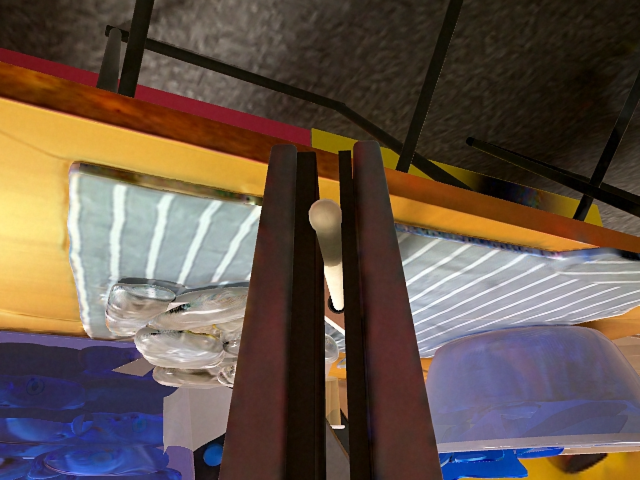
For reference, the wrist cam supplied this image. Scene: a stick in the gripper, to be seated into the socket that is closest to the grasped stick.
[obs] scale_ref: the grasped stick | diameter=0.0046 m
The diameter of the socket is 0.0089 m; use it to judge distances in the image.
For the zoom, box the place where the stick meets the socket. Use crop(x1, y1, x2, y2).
crop(310, 270, 410, 370)
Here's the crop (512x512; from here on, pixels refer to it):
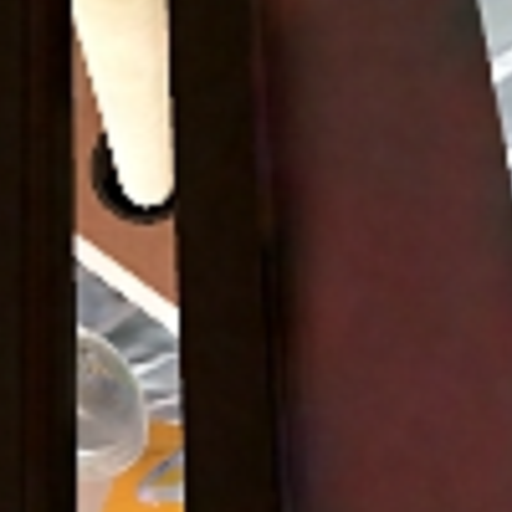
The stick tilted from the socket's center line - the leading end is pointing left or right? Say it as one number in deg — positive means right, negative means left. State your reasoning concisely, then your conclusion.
Leading end at (147, 180)
50 mm back along its center line: (139, 129)
If it were straight, that would be at (157, 120)
The difference has a component of 18.2 px left
At about 14.07 px/mm, that's 18.2 / 14.07 = 1.3 mm
Its rear end leans asin(1.3 / 50) = 1° that way, so its leading end points right
Answer: +1
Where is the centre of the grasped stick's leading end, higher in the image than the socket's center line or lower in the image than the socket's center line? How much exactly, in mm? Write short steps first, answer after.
Leading end at (147, 180), socket at (145, 167)
Gap along the axis ≈ 4.6 mm
Pushed straight in, it lands at (146, 185)
Its miss has a component of 17.2 px down in the image
Scale that way ≈ 10.97 px/mm
Offset = 17.2 / 10.97 = 1.6 mm
Answer: lower, 1.6 mm
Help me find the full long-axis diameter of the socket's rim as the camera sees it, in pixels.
98 px
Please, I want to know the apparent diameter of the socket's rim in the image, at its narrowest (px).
95 px
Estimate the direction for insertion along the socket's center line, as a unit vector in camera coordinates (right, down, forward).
[0.02, 0.21, 0.98]
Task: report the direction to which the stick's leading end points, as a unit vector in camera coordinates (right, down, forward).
[0.05, 0.20, 0.98]
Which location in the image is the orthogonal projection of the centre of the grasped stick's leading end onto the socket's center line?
(146, 163)
